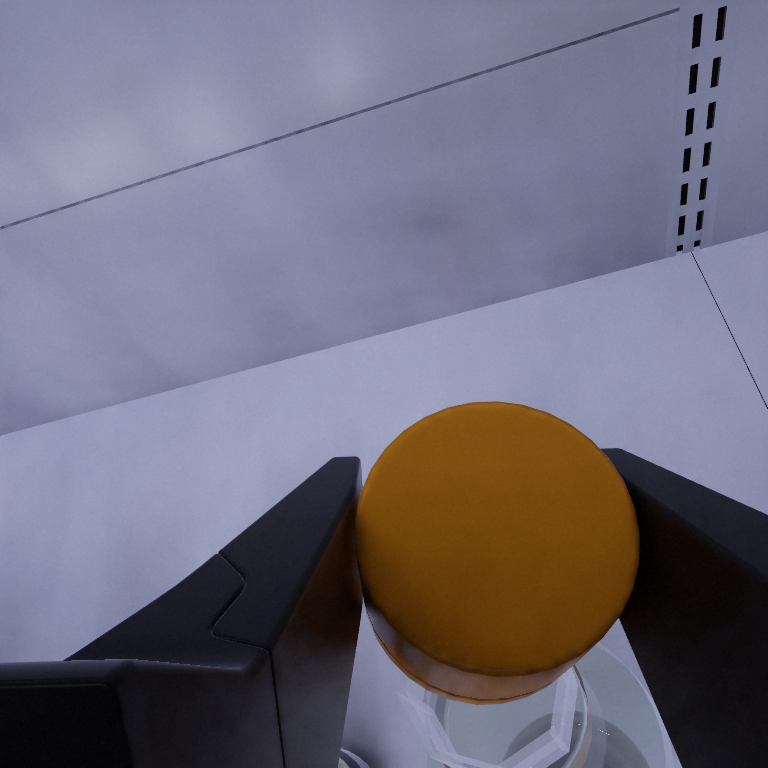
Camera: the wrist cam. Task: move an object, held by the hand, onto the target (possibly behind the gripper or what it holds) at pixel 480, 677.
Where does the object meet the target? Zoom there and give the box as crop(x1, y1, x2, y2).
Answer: crop(220, 308, 680, 768)
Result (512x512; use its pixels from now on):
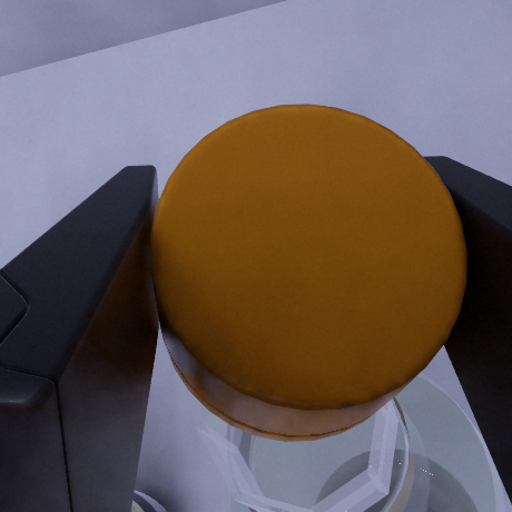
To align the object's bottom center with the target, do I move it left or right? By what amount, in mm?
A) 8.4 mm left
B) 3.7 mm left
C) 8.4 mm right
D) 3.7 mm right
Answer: B
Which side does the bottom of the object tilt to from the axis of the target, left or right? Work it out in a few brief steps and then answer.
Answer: Bottom at (287, 303)
20 mm back along its center line: (302, 258)
If it were straight, that would be at (257, 248)
The difference has a component of 43.8 px right
At about 8.97 px/mm, that's 43.8 / 8.97 = 4.9 mm
Its tail end leans asin(4.9 / 20) = 14° that way, so its bottom points left
Answer: left
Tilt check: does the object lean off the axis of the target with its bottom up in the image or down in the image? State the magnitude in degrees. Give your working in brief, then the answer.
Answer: Bottom at (287, 303)
20 mm back along its center line: (302, 258)
If it were straight, that would be at (257, 248)
The difference has a component of 12.4 px down in the image
At about 8.62 px/mm, that's 12.4 / 8.62 = 1.4 mm
Its tail end leans asin(1.4 / 20) = 4° that way, so its bottom points up in the image
Answer: 4 degrees up
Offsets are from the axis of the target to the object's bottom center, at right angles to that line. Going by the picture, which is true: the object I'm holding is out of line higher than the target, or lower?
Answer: higher
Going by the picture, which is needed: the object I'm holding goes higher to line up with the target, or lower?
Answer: lower
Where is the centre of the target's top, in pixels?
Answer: (290, 411)
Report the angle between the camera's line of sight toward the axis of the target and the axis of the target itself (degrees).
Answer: 14
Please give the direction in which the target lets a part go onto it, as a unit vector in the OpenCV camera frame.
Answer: [0.28, 0.52, 0.81]
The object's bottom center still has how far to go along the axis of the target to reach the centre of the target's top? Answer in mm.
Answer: Can't tell exactly from nearly end-on: about 13 to 27 mm. A side view would settle it.
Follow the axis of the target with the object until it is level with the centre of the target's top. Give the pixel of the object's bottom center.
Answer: (309, 342)
